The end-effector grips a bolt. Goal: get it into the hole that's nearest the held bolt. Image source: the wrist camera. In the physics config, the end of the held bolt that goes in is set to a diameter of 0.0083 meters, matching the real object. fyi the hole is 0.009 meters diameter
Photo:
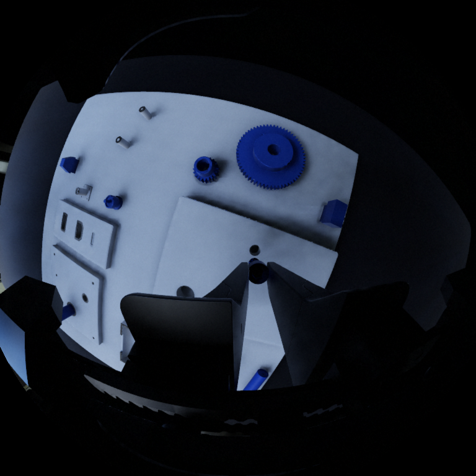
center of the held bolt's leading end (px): [254, 263]
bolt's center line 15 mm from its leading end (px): [256, 268]
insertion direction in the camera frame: [0.01, -0.08, 1.00]
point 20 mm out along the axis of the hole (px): [257, 254]
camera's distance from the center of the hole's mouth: 14.8 cm
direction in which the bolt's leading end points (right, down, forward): [0.00, -0.08, 1.00]

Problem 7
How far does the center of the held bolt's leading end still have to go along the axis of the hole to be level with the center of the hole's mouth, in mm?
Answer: Unclear when looking along the axis: probably 12 to 28 mm. A side view would help.
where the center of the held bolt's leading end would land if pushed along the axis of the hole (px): [252, 258]

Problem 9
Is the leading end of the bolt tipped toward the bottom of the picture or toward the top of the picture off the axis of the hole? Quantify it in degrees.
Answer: 0.1° up

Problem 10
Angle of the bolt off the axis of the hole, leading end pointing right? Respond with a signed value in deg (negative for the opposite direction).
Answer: -0.6

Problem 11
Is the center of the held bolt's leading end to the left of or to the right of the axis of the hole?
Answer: left

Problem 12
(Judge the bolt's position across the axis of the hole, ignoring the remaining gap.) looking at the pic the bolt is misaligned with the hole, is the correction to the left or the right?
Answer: to the right

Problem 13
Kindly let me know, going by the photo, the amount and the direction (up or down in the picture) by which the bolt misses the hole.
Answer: Down, 6.9 mm
